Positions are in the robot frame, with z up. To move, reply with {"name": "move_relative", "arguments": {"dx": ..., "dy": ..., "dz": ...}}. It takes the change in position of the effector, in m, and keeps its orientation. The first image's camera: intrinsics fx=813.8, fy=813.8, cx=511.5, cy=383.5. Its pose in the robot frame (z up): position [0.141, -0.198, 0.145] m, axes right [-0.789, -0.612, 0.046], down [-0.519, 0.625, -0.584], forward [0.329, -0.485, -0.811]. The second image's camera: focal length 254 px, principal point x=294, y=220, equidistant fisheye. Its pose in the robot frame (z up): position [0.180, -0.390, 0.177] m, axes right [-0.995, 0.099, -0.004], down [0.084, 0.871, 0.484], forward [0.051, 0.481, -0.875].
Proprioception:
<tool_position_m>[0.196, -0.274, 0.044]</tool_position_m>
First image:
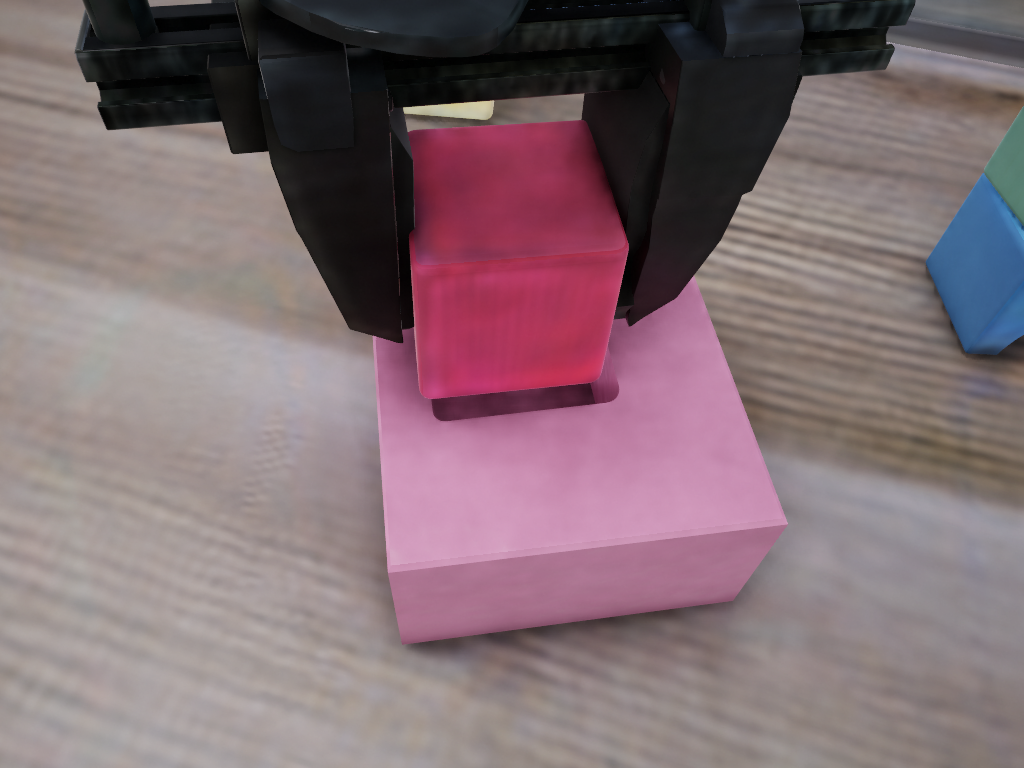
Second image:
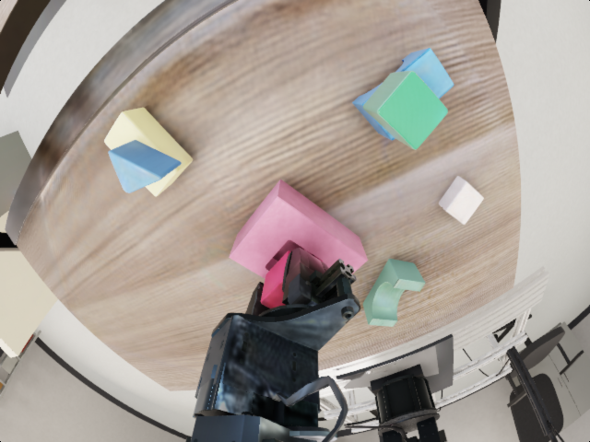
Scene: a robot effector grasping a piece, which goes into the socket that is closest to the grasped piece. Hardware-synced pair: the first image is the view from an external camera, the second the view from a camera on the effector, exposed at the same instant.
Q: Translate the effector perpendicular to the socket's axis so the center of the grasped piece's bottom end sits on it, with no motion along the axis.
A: {"name": "move_relative", "arguments": {"dx": -0.001, "dy": -0.003, "dz": 0.000}}
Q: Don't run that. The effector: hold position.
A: {"name": "move_relative", "arguments": {"dx": 0.000, "dy": 0.000, "dz": 0.000}}
